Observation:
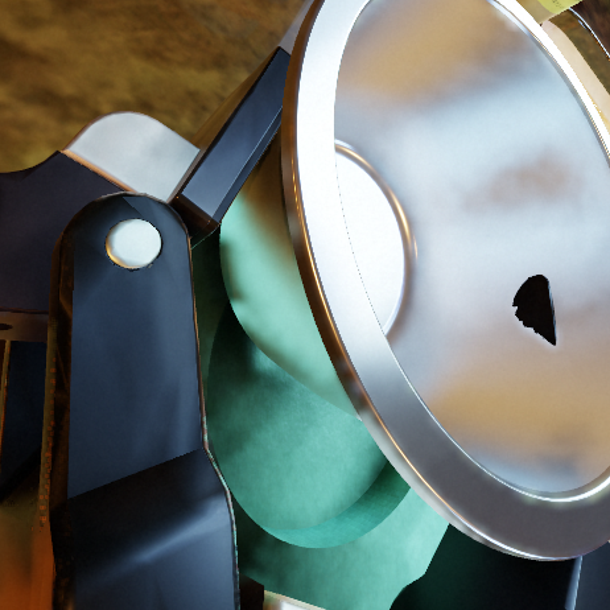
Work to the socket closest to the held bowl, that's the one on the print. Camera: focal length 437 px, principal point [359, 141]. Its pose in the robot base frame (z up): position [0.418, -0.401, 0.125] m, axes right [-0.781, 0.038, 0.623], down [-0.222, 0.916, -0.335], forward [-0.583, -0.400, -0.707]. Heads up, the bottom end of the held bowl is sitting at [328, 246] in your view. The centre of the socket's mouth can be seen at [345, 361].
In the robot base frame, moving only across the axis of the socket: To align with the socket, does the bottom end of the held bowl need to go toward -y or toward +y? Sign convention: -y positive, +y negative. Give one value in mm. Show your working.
Move toward the bottom of the picture ≈ 27.1 mm, along [-0.10, 0.99, 0.00]
Move away from the viewer ≈ 2.1 mm, along [-0.99, -0.10, 0.00]
y: 27.1 × 0.99 + 2.1 × -0.1 = 26.6 mm
Final answer: -26.6
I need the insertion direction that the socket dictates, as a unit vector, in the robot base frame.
[0.00, 0.00, -1.00]
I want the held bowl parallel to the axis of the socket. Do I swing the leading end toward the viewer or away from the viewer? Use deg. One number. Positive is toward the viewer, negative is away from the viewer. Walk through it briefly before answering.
If it were straight, the held bowl would be seen about 36° from end-on
It's seen about 37° from end-on
Its tail end leans 37 - 36 = 1° away from the viewer, so its leading end points toward the viewer
Final answer: -1
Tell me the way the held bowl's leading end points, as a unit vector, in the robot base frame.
[0.01, 0.00, -1.00]
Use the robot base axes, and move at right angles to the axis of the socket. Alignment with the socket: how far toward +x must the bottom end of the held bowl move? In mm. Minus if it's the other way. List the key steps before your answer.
Move toward the bottom of the picture ≈ 27.1 mm, along [-0.10, 0.99, 0.00]
Move away from the viewer ≈ 2.1 mm, along [-0.99, -0.10, 0.00]
x: 27.1 × -0.1 + 2.1 × -0.99 = -4.8 mm
Final answer: -4.8
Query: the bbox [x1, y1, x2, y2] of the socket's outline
[207, 222, 441, 547]
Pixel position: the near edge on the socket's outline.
[207, 394]
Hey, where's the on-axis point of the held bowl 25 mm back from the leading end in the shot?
[395, 228]
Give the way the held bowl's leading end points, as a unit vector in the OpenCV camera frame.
[-0.63, 0.33, 0.70]
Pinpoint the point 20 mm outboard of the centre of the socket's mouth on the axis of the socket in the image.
[403, 364]
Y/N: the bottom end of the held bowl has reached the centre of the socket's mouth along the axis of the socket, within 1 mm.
yes
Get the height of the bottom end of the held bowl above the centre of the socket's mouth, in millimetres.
0.4
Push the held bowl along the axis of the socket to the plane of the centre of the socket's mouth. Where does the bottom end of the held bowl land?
[328, 247]
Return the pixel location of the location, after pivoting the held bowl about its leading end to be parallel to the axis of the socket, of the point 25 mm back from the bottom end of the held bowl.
[395, 227]
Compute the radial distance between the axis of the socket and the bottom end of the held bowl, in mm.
27.2
